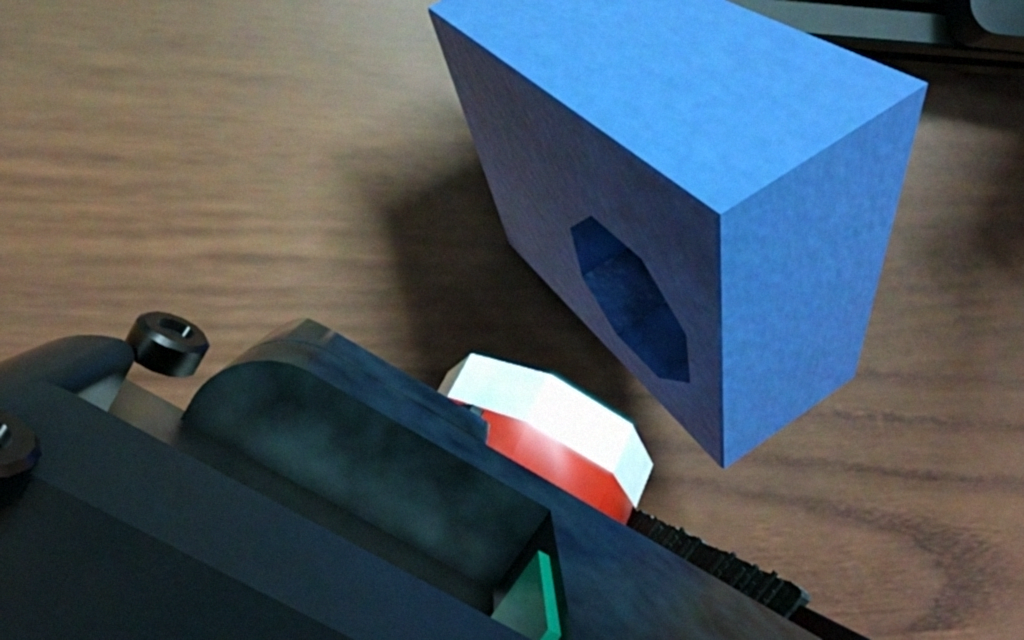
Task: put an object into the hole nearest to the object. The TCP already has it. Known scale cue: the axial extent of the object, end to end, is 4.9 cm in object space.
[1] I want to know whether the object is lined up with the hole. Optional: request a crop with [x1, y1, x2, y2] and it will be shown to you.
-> [430, 0, 980, 550]
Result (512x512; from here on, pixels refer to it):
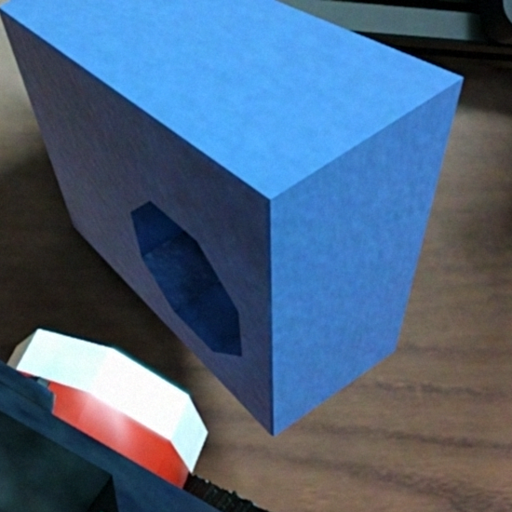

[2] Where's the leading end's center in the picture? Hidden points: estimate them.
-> (109, 386)

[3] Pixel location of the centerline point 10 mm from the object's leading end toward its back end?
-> (88, 429)

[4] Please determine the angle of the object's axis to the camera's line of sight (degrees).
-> 73 degrees

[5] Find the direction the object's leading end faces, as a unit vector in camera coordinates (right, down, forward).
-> [0.43, -0.81, 0.39]

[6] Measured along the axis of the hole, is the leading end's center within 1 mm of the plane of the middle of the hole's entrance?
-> No

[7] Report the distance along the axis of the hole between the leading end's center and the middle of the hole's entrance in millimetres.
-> 30.6 mm

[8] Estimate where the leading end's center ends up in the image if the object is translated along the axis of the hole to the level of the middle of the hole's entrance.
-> (227, 309)

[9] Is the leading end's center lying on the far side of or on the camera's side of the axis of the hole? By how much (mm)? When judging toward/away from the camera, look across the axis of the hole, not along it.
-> Camera's side, 14.0 mm

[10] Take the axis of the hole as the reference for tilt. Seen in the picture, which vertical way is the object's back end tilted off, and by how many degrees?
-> Down, 29°

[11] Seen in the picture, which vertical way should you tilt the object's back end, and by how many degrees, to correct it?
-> Up, 29°

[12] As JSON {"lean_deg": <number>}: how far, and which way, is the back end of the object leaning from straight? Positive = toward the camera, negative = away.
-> {"lean_deg": 14}

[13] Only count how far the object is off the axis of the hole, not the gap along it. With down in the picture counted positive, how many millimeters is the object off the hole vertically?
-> 10.6 mm

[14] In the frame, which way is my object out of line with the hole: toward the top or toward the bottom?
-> bottom

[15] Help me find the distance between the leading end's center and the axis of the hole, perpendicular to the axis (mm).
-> 17.5 mm
